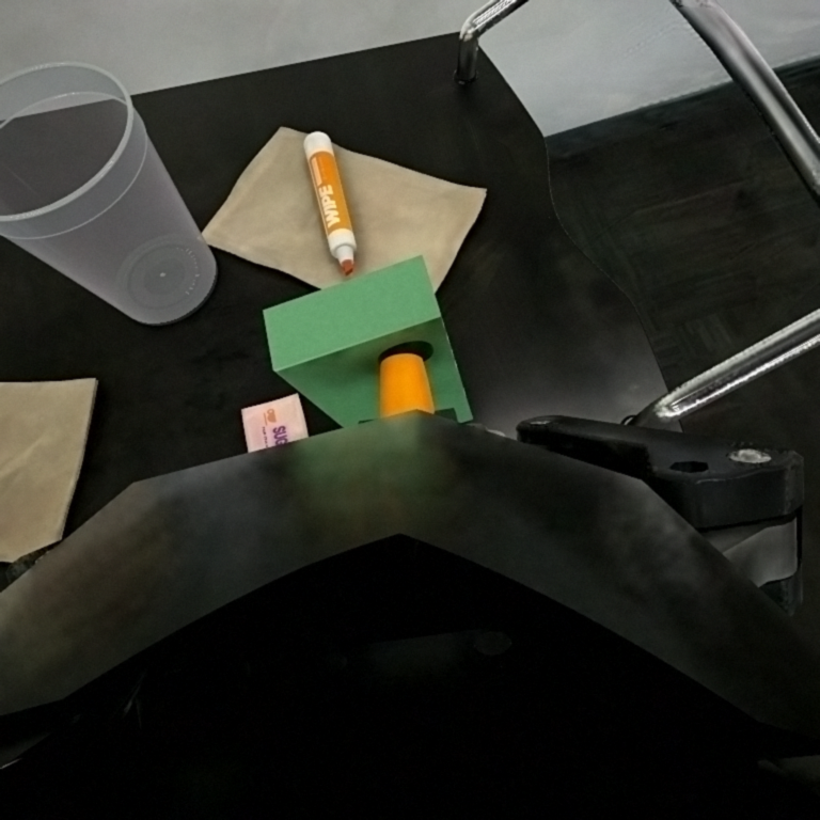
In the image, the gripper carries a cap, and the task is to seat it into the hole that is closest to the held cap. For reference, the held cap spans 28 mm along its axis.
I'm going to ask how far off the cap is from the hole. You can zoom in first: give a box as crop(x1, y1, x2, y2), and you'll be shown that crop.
crop(310, 270, 450, 410)
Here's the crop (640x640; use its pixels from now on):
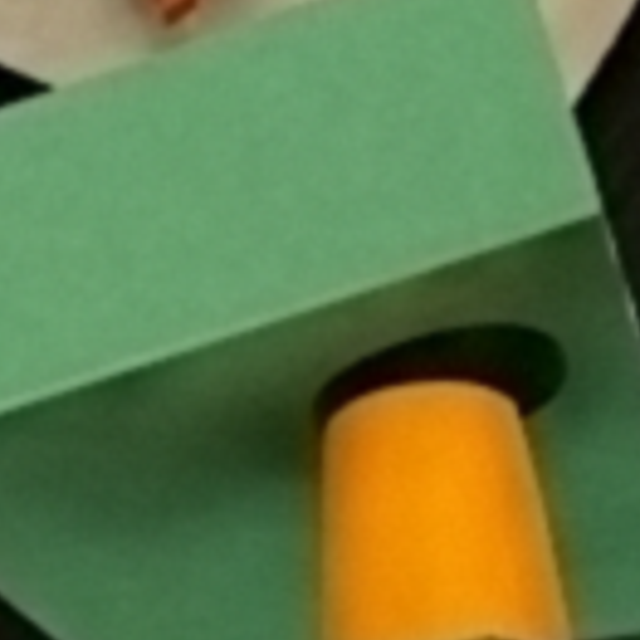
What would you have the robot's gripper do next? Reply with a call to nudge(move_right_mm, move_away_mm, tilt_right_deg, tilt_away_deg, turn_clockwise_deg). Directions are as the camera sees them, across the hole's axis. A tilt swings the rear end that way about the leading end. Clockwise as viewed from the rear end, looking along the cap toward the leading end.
nudge(2.0, 3.7, 8, -2, 0)
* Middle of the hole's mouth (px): [440, 394]
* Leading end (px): [420, 419]
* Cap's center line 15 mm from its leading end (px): [442, 602]
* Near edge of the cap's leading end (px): [408, 379]
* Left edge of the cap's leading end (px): [323, 433]
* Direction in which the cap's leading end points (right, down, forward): [-0.11, -0.95, 0.30]
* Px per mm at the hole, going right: 12.6
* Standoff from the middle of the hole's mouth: 3.4 mm
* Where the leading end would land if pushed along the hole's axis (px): [410, 380]
